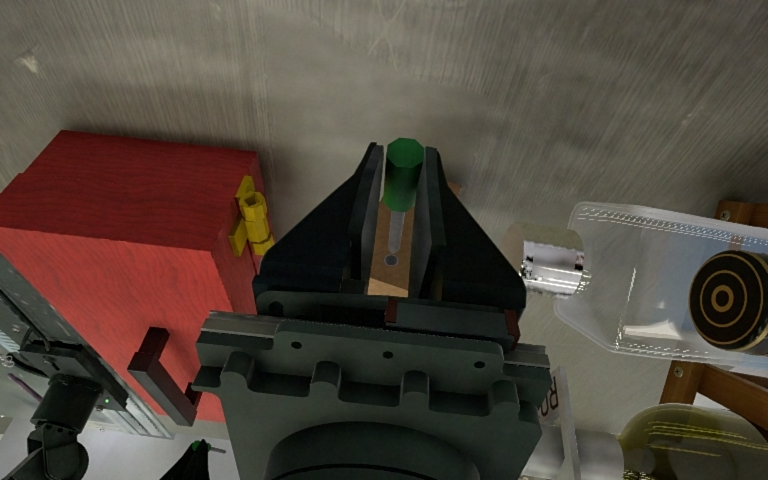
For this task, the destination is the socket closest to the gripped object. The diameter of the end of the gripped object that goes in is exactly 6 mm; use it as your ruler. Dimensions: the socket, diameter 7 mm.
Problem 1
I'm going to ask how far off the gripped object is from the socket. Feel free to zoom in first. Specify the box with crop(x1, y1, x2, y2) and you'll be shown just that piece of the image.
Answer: crop(340, 200, 450, 310)
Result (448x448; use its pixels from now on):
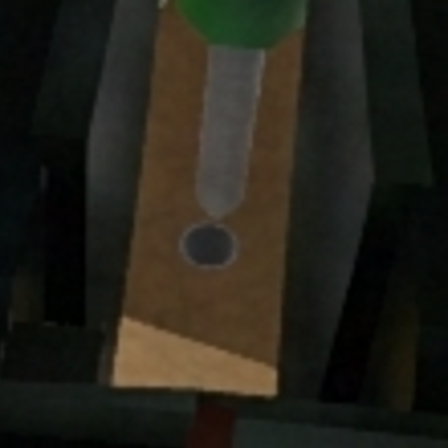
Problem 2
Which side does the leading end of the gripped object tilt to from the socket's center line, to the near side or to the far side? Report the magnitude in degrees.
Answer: 10° to the far side
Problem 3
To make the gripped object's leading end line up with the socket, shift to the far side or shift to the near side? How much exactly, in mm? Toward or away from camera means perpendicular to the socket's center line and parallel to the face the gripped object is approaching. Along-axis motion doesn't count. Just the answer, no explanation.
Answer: 7 mm to the far side
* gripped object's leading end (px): (217, 207)
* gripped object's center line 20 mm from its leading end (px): (227, 128)
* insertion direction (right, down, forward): [-0.06, 0.63, 0.77]
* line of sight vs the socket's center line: 37°
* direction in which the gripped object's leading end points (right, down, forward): [-0.04, 0.48, 0.87]
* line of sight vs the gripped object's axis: 28°
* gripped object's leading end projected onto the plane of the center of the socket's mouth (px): (207, 285)
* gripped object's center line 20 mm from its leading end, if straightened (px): (230, 104)
